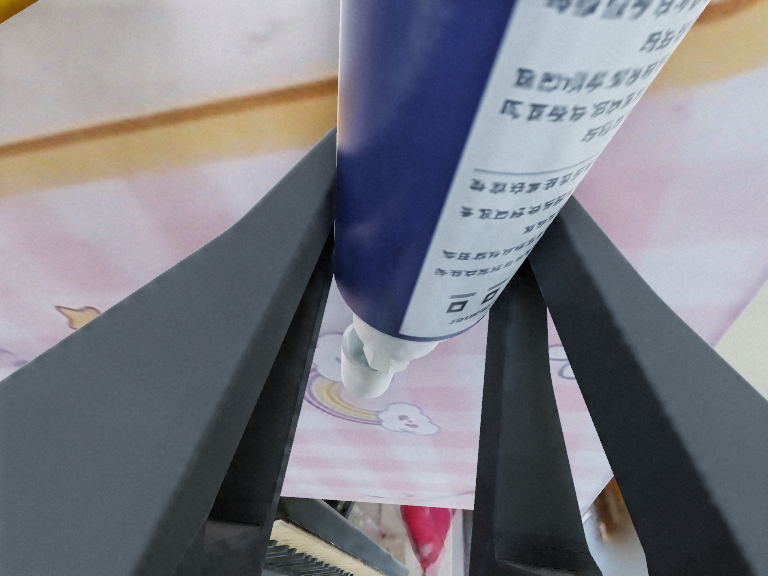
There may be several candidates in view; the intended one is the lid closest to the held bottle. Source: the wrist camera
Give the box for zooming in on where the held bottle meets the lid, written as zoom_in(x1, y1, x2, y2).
zoom_in(230, 190, 510, 470)
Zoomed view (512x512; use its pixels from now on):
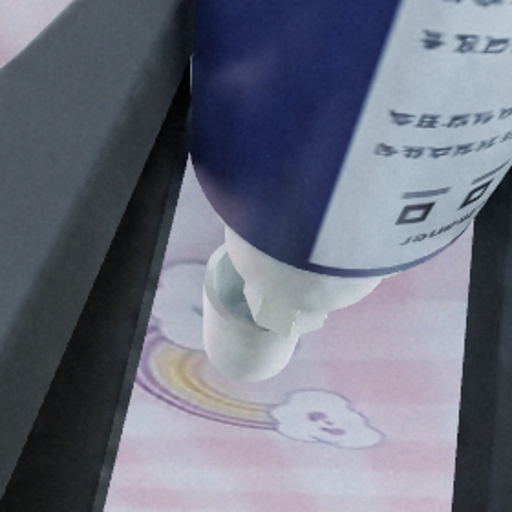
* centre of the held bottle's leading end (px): x=289, y=294
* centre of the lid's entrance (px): x=260, y=280
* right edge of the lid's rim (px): x=306, y=291
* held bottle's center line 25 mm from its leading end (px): x=314, y=218
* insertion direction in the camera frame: [-0.12, 0.60, 0.79]
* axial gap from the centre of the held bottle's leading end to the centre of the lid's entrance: 7 mm
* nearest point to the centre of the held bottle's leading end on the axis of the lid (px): x=264, y=259
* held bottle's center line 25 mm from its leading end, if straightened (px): x=313, y=198
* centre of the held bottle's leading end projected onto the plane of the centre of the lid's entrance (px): x=284, y=314

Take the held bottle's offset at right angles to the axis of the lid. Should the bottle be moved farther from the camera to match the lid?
Yes

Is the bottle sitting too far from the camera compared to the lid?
No

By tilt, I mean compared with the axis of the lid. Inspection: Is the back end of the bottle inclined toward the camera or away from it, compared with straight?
The back end is inclined 7° toward the camera.
